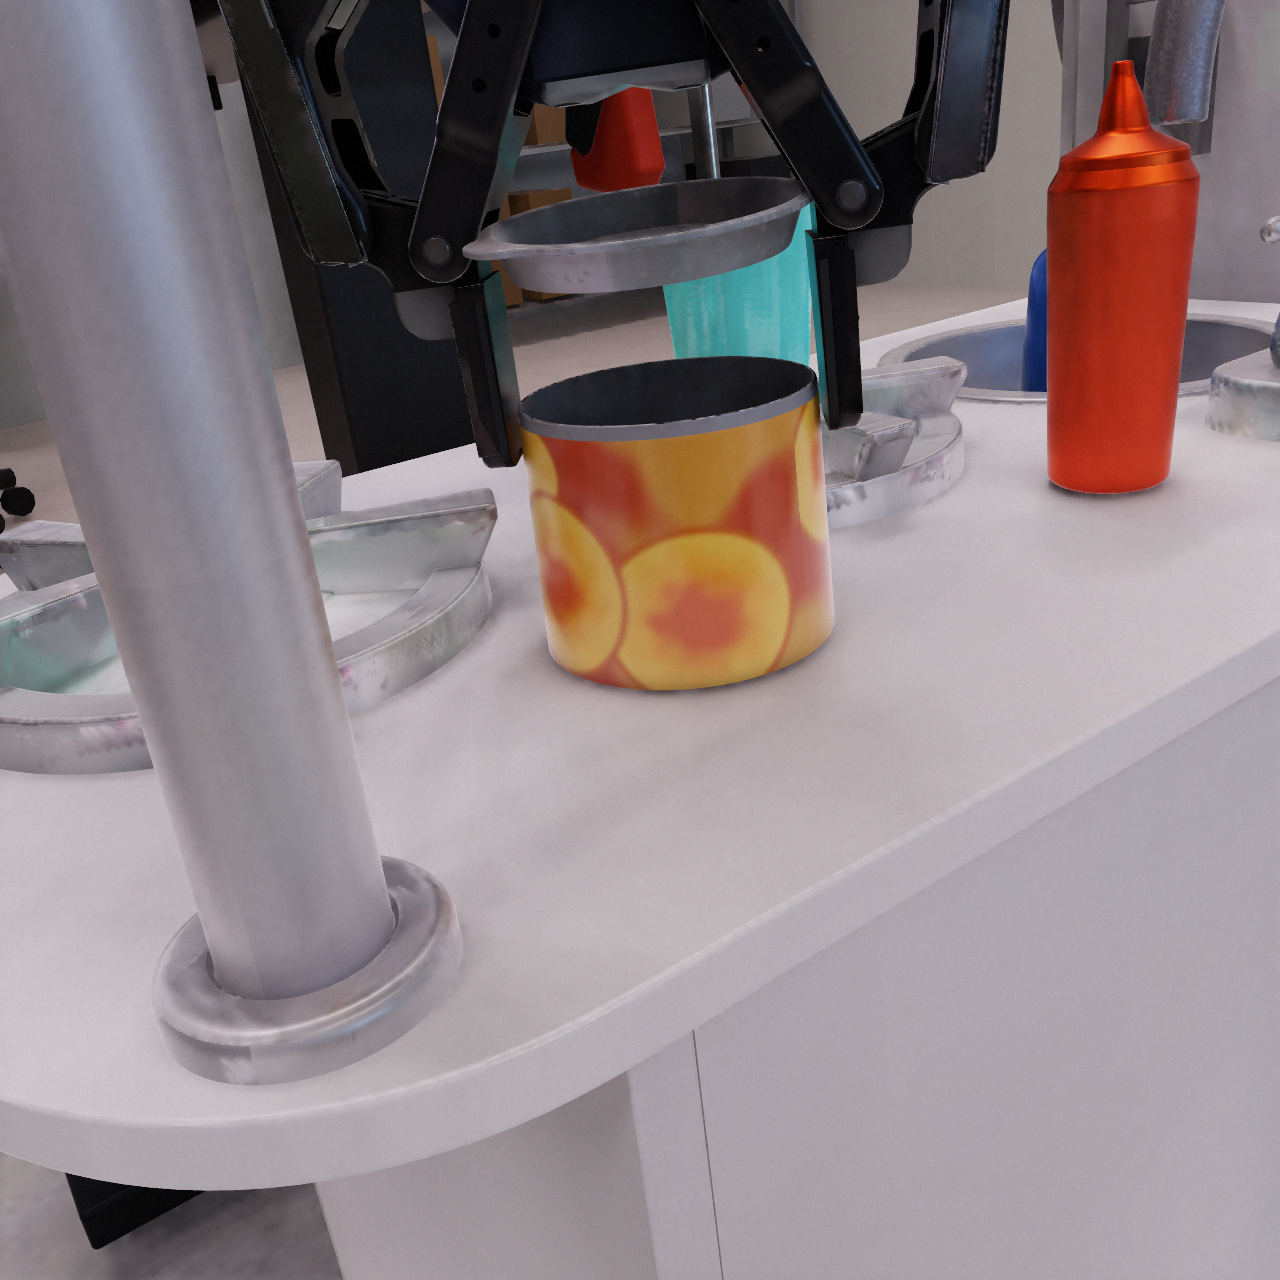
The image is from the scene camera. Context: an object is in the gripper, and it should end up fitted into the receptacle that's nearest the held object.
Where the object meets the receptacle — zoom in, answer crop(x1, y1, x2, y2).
crop(330, 100, 920, 690)
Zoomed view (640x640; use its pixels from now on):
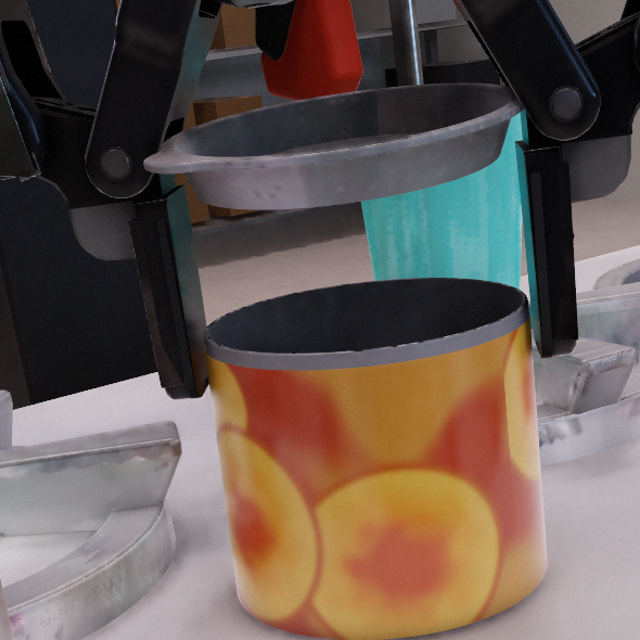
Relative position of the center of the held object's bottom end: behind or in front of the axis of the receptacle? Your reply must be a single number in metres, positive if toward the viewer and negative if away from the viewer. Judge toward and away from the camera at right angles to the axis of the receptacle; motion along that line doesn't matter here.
0.001
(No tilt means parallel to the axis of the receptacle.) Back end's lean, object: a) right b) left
b
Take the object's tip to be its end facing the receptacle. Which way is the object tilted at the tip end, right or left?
Right
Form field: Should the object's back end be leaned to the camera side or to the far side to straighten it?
The back end should be leaned 5° to the far side.
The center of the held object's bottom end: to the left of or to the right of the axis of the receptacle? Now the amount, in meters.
0.000 m
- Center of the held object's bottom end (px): (347, 171)
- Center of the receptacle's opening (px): (364, 312)
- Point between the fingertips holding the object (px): (374, 397)
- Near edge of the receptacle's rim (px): (368, 349)
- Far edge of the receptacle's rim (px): (361, 283)
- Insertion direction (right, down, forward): [0.11, 0.91, 0.40]
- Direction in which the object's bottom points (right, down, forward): [0.14, 0.87, 0.47]
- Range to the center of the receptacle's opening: 25.0 cm
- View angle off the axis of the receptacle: 78°
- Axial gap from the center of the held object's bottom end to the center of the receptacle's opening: 0.026 m
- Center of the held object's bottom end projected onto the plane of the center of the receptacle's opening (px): (362, 314)
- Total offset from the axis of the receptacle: 0.001 m
